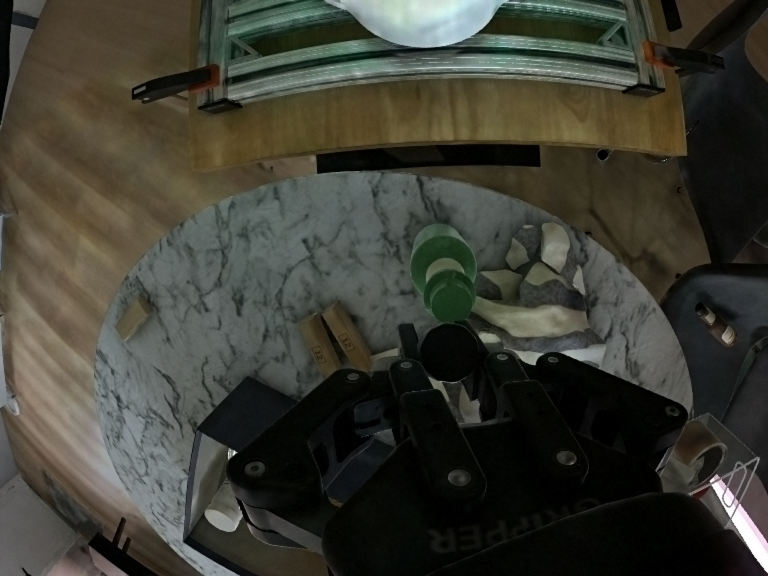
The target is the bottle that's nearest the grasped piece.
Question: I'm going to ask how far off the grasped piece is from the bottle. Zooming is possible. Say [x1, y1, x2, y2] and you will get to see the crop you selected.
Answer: [350, 230, 520, 400]
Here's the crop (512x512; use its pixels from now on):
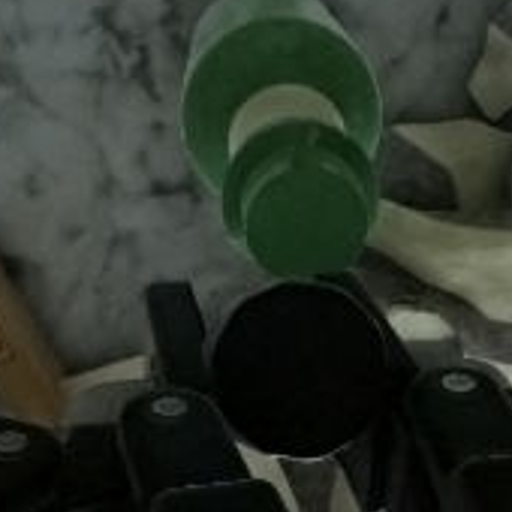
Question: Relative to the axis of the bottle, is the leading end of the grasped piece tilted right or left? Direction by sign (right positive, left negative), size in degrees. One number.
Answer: -11.5
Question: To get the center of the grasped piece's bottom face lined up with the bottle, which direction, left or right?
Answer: Right
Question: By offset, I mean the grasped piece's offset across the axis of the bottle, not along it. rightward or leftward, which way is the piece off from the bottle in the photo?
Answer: leftward
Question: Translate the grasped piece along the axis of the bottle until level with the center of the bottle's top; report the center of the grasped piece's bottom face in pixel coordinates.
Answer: [271, 281]
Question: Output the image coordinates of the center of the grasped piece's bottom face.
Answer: [279, 370]
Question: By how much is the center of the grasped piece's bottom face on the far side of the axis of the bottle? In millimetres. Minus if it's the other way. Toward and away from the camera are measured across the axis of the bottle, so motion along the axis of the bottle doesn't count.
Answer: 8
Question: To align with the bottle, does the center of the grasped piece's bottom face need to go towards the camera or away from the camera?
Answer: Towards
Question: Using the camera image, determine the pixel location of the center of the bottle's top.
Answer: [306, 227]
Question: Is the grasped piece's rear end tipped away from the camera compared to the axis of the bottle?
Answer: No
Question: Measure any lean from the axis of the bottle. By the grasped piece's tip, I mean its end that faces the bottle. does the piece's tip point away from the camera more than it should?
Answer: yes
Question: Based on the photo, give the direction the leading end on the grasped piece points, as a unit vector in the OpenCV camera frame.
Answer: [-0.02, 0.16, 0.99]
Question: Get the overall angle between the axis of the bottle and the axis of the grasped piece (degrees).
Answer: 25.7
